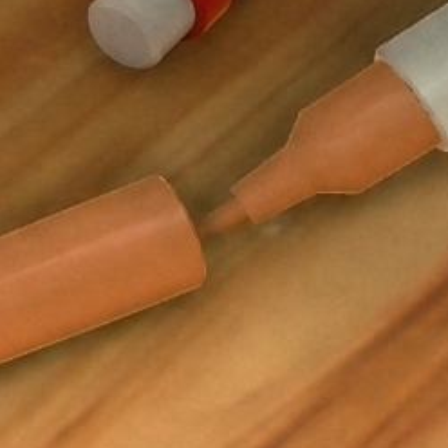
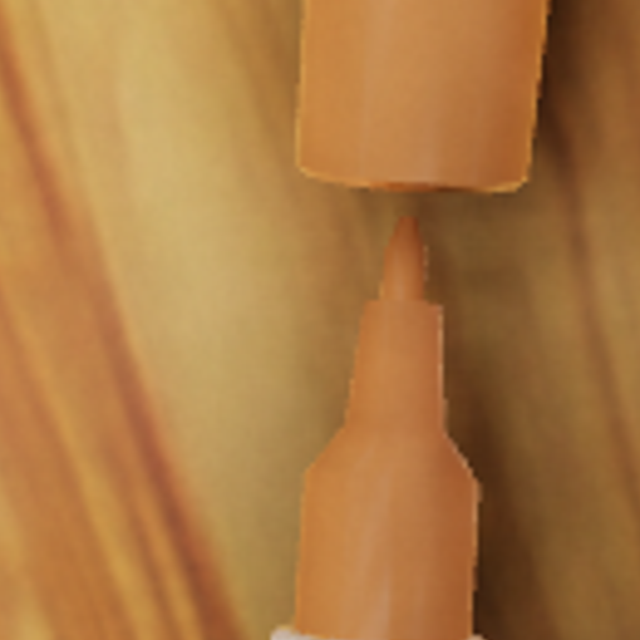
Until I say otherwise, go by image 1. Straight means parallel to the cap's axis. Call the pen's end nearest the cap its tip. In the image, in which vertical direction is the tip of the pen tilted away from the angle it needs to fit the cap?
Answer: Down

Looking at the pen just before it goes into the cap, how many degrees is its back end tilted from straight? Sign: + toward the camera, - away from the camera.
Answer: +16°

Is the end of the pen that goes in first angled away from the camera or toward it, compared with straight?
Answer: away

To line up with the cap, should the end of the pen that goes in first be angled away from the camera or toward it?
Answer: toward

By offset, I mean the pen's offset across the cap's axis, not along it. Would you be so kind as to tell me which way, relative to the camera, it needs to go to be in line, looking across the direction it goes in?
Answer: Toward the camera

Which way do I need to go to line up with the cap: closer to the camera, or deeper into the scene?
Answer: Closer to the camera.

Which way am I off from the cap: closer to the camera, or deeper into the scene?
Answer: Deeper into the scene.

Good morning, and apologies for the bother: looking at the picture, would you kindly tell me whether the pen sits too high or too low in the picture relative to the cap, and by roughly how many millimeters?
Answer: Too low, by 1.1 mm
